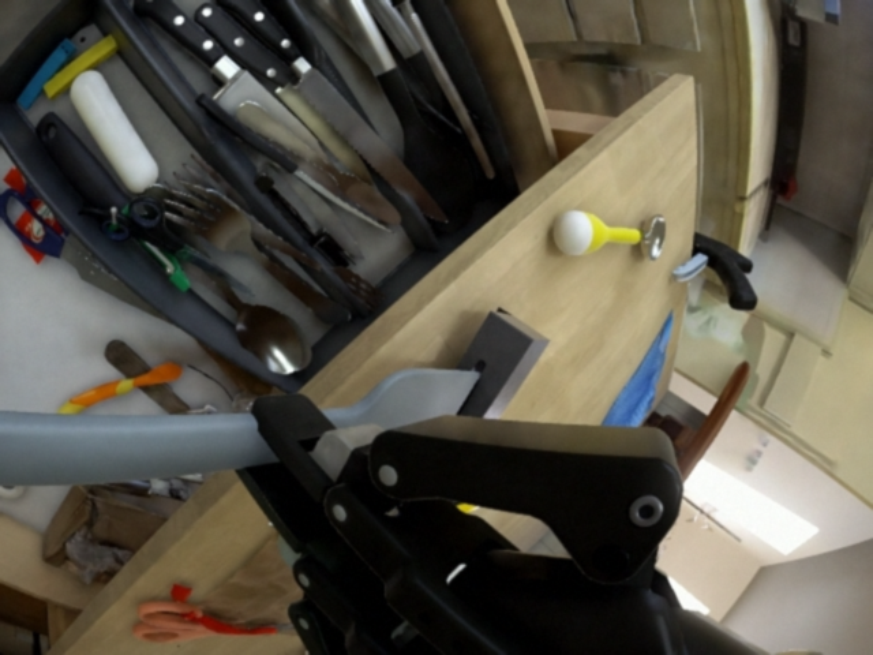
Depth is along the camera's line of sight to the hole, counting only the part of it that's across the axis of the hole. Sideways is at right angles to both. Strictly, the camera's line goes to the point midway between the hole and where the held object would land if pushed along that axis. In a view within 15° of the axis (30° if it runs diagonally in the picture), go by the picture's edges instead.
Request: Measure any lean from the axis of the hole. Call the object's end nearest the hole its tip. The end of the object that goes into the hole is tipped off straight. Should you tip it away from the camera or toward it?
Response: away
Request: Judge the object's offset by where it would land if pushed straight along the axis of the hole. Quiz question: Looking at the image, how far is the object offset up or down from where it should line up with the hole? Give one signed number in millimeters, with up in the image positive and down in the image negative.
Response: -3.2 mm
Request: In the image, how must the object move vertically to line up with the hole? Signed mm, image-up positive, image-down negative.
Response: +3.2 mm
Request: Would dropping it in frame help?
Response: No
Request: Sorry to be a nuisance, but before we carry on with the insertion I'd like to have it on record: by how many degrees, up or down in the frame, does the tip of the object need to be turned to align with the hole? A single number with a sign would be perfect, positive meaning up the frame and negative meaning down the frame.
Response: +4°
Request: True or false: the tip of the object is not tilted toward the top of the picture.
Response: True
